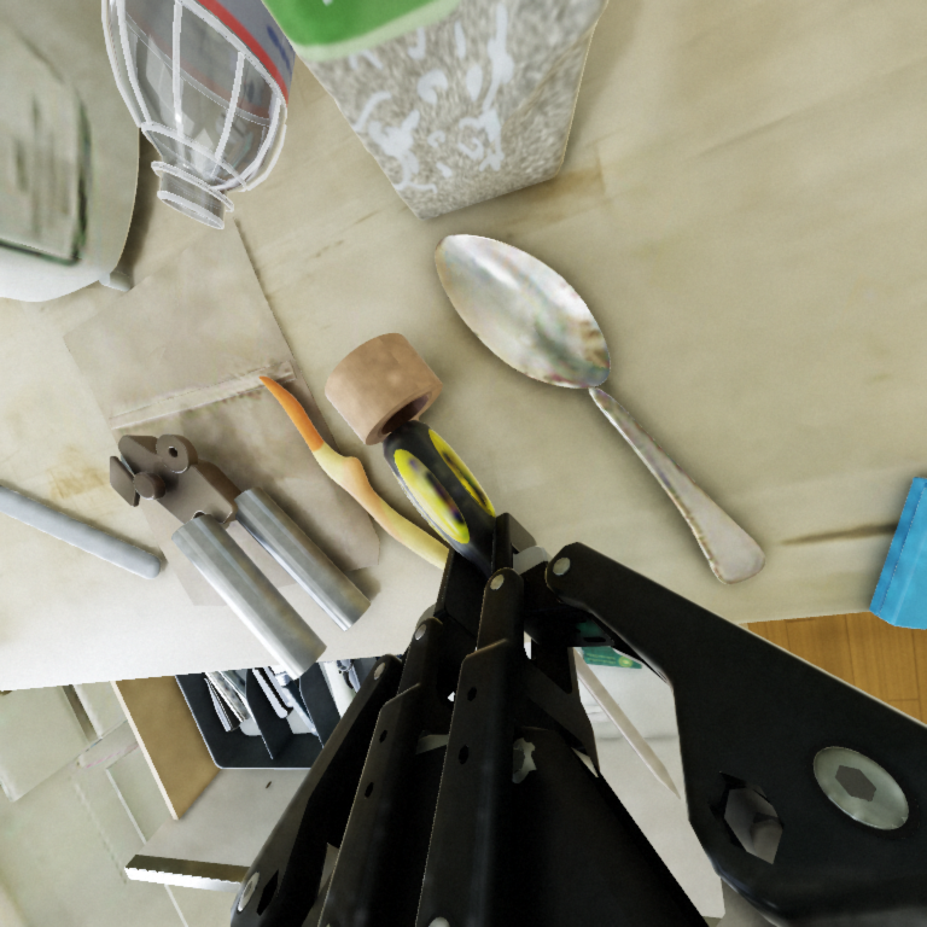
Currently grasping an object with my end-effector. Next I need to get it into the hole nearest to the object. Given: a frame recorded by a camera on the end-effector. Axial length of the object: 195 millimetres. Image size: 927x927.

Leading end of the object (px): [398, 430]
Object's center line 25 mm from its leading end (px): [433, 476]
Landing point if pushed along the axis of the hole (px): [394, 425]
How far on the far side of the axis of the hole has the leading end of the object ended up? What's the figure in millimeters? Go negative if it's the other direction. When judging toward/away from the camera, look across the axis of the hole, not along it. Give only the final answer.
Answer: 3
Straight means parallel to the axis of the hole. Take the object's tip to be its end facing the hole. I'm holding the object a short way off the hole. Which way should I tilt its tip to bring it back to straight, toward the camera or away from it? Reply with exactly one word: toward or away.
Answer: toward
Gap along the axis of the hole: 3 mm
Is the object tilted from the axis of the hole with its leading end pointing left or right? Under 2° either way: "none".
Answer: none
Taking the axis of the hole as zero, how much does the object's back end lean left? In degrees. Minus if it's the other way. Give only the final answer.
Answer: 1.5
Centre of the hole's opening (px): [405, 415]
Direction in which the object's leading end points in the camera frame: [-0.61, -0.79, 0.02]
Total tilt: 2.6°
